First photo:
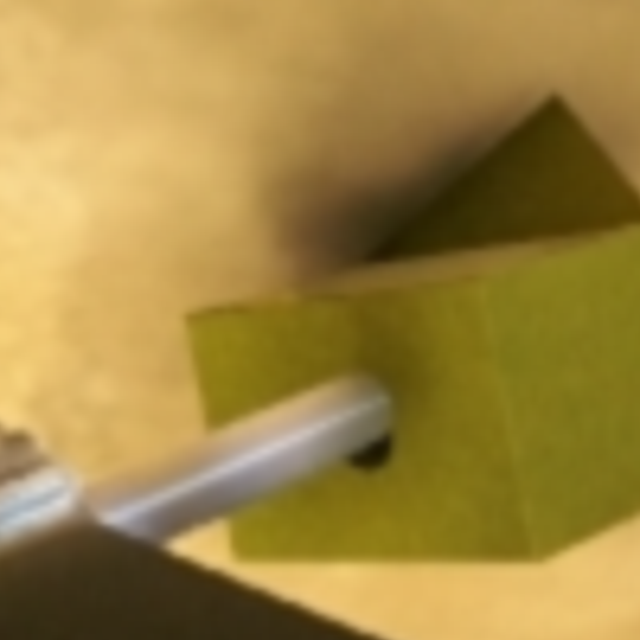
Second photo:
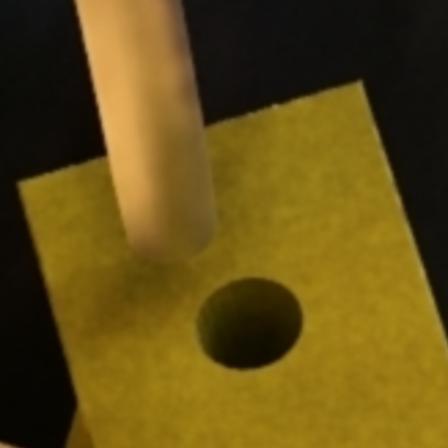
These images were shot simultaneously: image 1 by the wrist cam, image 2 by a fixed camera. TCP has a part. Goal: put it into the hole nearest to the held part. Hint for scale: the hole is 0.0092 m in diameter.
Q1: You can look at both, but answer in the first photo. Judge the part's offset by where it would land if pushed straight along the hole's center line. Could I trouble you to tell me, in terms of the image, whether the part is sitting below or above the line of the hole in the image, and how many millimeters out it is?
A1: Above, 2 mm

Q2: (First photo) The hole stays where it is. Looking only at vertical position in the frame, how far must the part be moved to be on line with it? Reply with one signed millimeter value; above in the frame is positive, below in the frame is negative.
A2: -2 mm

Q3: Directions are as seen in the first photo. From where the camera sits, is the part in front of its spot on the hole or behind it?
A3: in front

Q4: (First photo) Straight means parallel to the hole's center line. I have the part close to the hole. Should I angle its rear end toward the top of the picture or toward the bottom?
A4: Top

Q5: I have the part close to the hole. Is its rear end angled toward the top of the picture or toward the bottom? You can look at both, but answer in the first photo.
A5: Bottom
